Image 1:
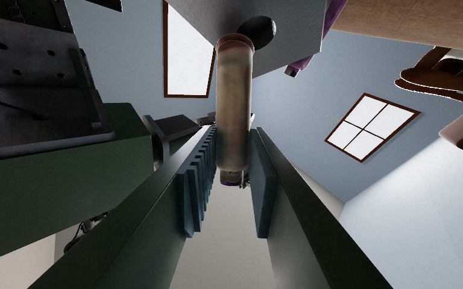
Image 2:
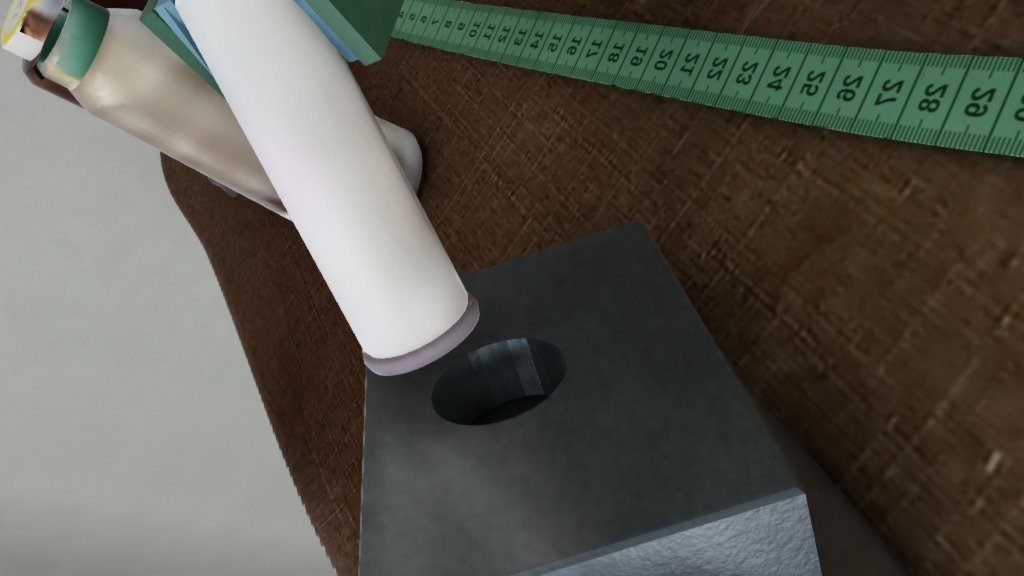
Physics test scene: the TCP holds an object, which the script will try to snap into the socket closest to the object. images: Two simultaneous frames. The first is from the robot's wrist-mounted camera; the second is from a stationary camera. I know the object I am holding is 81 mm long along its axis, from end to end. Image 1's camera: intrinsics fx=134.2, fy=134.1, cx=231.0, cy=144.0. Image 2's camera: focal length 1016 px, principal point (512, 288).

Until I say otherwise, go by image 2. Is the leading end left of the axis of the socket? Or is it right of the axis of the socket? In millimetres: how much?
left, 10 mm

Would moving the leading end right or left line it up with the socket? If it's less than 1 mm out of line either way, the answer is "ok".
right

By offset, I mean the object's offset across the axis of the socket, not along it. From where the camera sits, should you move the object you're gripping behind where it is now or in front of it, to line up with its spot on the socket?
In front

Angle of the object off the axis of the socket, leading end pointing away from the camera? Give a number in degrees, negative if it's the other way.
-5.1

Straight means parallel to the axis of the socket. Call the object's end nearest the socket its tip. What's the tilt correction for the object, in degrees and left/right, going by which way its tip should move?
7.4° left
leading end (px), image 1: (235, 49)
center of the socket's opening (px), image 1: (255, 36)
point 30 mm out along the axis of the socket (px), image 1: (261, 83)
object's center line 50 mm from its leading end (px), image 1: (232, 130)
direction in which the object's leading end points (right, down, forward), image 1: [0.03, -1.00, 0.02]
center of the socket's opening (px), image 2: (498, 379)
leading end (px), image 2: (424, 337)
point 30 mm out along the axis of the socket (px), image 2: (445, 232)
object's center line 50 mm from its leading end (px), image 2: (286, 90)
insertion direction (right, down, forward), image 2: [0.28, 0.85, 0.45]
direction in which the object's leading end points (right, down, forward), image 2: [0.42, 0.83, 0.37]
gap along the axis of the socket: 8 mm
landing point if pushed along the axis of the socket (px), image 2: (438, 372)
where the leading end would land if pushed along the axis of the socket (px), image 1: (233, 36)
